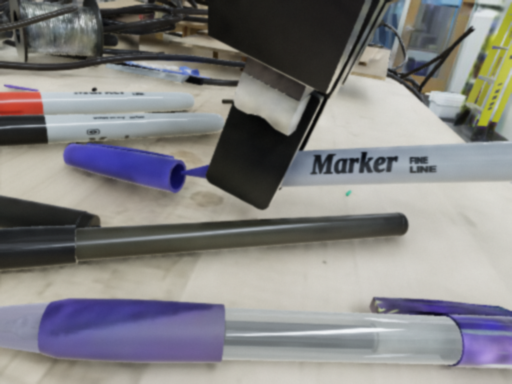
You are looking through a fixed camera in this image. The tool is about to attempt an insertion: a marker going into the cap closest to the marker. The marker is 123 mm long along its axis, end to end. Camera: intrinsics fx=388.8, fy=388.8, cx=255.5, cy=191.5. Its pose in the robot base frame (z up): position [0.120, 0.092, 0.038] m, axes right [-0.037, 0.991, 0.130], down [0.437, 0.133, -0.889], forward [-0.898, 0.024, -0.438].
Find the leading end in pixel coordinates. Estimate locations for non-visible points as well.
[181, 173]
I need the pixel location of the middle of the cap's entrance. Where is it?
[177, 176]
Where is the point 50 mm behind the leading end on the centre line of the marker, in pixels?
[326, 167]
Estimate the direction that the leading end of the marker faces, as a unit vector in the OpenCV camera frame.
[-0.94, 0.02, 0.33]
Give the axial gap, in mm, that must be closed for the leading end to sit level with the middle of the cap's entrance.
2.3 mm
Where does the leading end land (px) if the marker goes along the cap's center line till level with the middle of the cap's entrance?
[175, 171]
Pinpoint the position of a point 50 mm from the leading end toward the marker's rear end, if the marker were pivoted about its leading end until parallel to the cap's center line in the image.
[323, 201]
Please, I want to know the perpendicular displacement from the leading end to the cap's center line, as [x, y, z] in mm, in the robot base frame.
[-1.0, 0.6, -2.1]
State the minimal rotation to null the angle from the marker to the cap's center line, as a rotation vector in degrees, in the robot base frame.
[-10, 4, -4]
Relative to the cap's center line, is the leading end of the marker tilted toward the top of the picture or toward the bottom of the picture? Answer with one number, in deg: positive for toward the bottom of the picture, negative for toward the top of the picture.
11.8
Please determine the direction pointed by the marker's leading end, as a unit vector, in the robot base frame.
[-0.26, -0.92, -0.28]
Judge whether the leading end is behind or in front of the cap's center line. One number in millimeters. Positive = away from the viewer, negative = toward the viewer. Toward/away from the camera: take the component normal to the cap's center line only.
-1.9
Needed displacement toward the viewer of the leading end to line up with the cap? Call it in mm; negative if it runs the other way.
-1.9
